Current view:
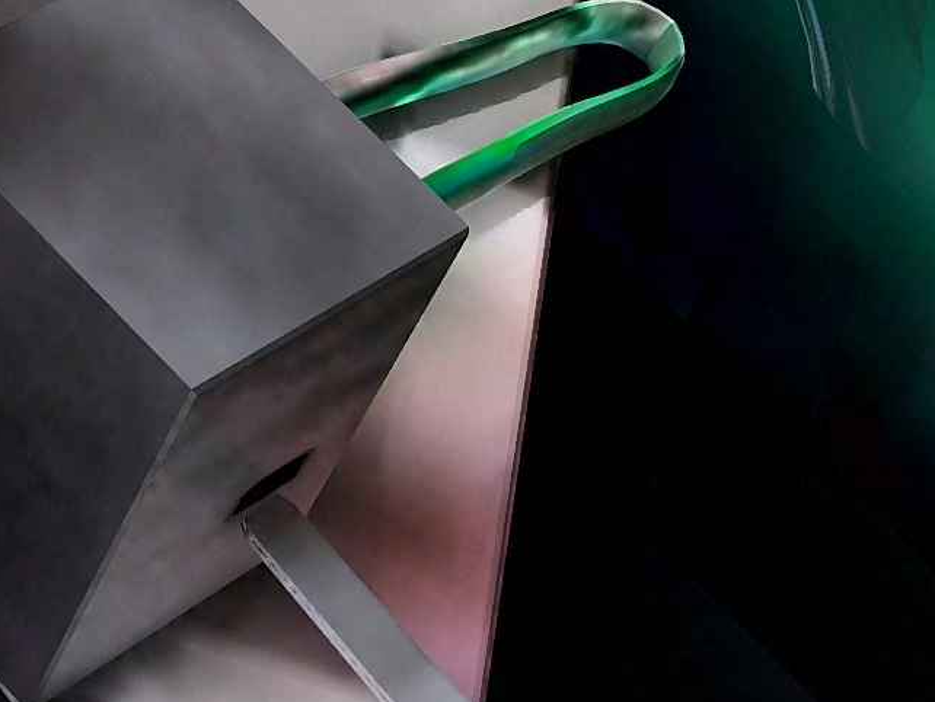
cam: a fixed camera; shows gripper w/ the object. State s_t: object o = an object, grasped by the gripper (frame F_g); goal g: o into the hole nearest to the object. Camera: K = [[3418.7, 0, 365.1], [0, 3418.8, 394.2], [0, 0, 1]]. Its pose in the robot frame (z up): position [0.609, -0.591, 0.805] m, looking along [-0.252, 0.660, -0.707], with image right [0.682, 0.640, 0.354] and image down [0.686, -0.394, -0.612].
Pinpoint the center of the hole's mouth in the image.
[270, 483]

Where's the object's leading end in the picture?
[258, 507]

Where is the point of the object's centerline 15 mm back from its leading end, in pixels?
[341, 601]

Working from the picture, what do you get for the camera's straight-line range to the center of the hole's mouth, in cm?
40.8 cm

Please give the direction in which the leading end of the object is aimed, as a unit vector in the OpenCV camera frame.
[-0.67, -0.74, 0.10]

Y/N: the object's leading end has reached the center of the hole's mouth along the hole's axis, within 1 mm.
yes

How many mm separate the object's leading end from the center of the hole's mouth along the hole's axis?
0.5 mm

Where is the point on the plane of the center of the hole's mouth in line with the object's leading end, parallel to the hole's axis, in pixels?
[255, 504]

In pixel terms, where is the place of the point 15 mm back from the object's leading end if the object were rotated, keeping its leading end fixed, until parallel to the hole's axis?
[343, 595]

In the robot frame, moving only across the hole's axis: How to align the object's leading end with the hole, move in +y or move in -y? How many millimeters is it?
0.9 mm +y

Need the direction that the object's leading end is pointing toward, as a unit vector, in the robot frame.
[-0.99, -0.07, 0.15]

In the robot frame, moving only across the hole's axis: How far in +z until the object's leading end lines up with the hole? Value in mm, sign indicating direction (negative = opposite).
3.6

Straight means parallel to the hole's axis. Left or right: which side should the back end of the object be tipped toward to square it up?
Right

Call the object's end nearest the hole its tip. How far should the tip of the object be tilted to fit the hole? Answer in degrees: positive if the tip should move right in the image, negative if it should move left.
-2°

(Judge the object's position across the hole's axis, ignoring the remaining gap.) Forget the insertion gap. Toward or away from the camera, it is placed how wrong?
Too far away from the camera

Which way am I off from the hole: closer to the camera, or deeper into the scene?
Deeper into the scene.

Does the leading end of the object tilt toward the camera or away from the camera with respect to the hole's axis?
toward

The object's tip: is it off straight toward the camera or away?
Toward, by 9°.

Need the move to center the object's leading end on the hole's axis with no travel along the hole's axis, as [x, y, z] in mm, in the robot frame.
[0.0, 0.9, 3.6]
